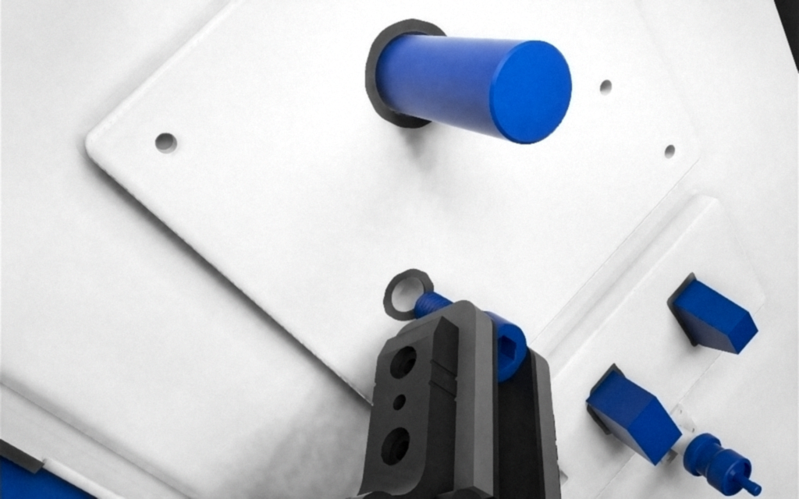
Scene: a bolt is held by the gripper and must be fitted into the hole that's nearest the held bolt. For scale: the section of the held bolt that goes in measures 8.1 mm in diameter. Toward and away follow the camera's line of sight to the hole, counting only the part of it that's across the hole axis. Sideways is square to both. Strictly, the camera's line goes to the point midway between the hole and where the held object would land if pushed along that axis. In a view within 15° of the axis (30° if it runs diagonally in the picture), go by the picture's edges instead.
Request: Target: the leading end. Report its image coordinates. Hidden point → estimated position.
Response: (428, 308)
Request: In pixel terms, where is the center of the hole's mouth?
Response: (408, 295)
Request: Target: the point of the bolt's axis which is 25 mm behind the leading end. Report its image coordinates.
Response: (491, 347)
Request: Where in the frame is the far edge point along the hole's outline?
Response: (421, 304)
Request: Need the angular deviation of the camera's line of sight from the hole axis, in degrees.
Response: 35 deg
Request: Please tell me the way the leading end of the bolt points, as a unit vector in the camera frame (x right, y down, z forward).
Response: [-0.47, -0.24, 0.85]
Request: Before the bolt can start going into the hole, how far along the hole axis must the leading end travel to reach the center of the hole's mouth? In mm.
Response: 1.1 mm
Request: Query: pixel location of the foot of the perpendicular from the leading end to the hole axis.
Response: (411, 297)
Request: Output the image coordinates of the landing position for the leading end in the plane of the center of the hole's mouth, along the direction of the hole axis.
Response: (426, 306)
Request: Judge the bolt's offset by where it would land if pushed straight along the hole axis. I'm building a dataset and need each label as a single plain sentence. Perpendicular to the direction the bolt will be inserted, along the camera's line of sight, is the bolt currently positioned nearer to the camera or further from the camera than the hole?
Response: It is positioned further from the camera.
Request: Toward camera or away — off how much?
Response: 5.9 mm away from the camera.
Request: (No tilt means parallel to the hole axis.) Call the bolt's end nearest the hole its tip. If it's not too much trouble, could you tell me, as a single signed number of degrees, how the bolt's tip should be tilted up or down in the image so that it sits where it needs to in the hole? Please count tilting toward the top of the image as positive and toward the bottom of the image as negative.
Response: +3°
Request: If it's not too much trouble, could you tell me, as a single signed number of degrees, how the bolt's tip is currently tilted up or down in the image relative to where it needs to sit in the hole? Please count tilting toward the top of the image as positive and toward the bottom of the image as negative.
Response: -3°
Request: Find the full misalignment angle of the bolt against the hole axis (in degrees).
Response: 3 deg
